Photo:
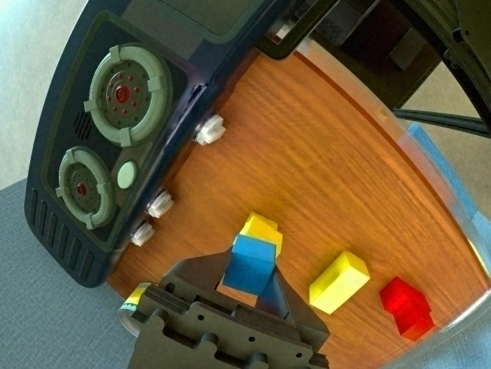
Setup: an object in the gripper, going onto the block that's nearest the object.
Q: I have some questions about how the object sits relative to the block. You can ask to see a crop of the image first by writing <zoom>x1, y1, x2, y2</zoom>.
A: <zoom>210, 210, 310, 310</zoom>
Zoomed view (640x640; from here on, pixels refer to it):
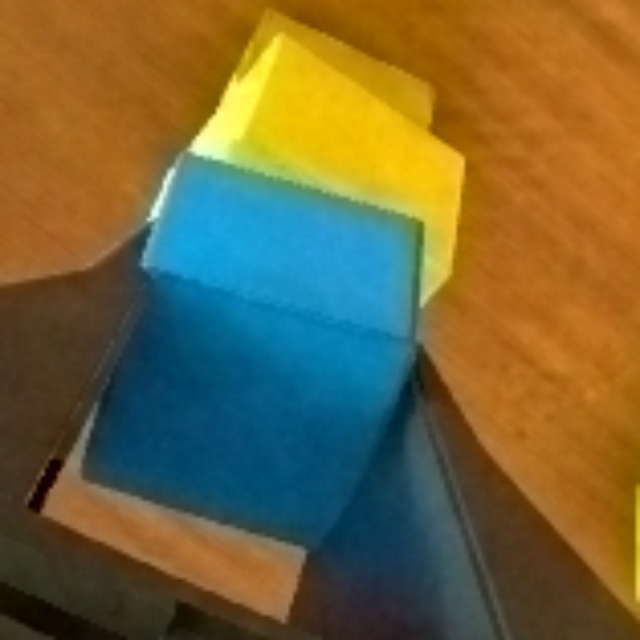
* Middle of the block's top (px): [279, 284]
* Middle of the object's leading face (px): [271, 284]
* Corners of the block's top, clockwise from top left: [239, 131], [454, 274], [315, 422], [112, 291]
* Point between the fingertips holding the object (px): [273, 330]
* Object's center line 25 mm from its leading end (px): [243, 397]
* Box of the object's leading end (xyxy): [124, 144, 427, 414]
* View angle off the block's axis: 35.3°
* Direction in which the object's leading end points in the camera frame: [0.14, -0.22, 0.97]
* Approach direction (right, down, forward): [0.20, -0.31, 0.93]

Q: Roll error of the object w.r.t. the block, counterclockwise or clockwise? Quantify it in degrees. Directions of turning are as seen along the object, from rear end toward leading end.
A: Counterclockwise, 18.7°

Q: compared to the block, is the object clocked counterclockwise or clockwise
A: counterclockwise

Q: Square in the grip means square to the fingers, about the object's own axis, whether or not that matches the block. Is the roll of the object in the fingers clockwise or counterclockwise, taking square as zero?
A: Counterclockwise

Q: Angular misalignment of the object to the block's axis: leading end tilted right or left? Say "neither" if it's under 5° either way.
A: neither

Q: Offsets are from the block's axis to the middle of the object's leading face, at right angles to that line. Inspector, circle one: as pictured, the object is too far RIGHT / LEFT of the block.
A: Left

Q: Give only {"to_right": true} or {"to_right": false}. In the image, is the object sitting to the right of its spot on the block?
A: {"to_right": false}

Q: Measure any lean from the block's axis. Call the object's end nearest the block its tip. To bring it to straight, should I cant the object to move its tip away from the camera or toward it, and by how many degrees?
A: Tip toward the camera, 6.1°

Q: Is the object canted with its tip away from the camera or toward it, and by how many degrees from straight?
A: Tip away from the camera, 6.1°

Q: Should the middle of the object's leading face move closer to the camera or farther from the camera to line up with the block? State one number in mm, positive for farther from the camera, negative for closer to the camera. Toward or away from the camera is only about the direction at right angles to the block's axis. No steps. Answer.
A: 1.7

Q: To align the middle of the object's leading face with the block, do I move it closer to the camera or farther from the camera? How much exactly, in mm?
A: Farther, 1.7 mm

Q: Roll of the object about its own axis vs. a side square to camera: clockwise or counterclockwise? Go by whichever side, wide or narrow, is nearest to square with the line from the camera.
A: Clockwise
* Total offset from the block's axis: 2.0 mm
